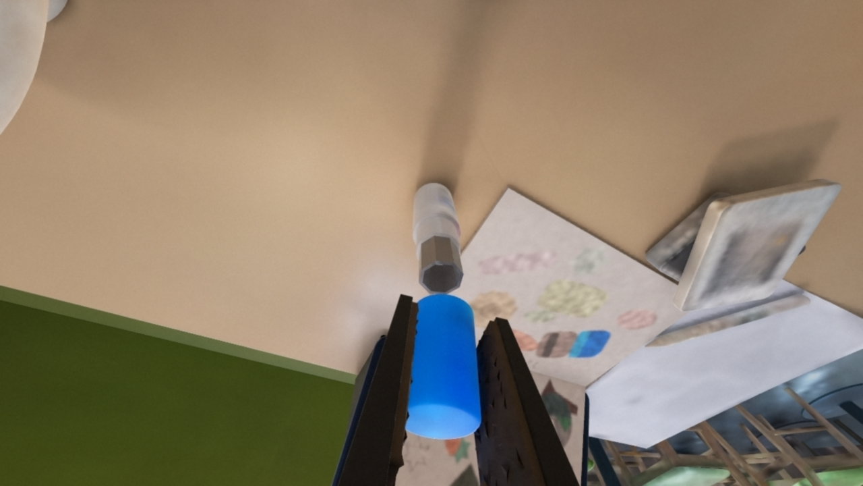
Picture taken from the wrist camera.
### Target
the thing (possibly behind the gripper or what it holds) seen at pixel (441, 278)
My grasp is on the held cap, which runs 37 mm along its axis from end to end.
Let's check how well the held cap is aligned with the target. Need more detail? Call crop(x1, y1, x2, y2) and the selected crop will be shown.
crop(330, 216, 600, 486)
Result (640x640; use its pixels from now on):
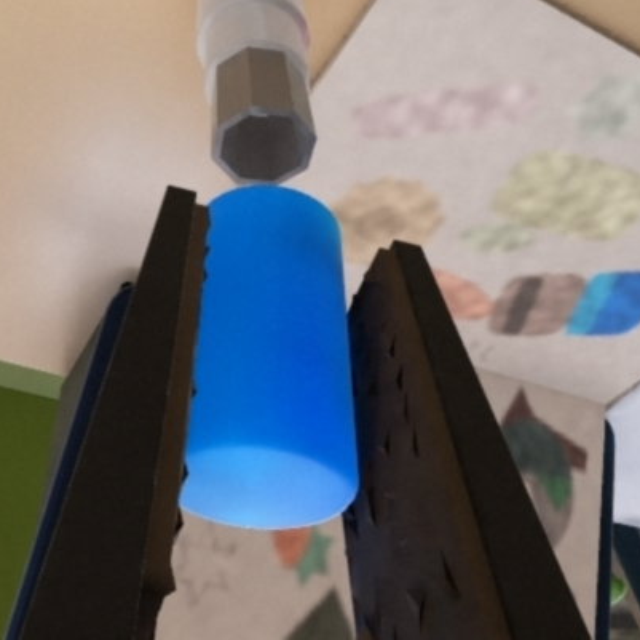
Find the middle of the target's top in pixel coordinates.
(263, 148)
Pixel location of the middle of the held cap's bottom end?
(267, 235)
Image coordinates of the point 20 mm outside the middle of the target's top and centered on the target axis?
(272, 235)
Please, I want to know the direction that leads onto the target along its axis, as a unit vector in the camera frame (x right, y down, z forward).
[-0.04, -0.54, 0.84]
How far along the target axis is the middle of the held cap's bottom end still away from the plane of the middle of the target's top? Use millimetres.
13.3 mm
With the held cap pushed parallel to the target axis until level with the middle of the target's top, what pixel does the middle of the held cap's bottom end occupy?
(262, 179)
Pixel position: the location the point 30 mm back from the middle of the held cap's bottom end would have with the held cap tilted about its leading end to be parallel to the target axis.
(284, 421)
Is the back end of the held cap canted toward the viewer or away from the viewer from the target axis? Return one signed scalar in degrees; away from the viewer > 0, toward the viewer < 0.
+2
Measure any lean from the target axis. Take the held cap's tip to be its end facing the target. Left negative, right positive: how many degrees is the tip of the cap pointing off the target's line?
6°
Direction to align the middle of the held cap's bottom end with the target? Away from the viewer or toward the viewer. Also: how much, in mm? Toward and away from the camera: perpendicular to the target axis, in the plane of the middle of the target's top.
Toward, 7.3 mm
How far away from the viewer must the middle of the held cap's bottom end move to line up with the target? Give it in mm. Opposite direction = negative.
-7.3
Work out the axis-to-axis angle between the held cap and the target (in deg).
7°
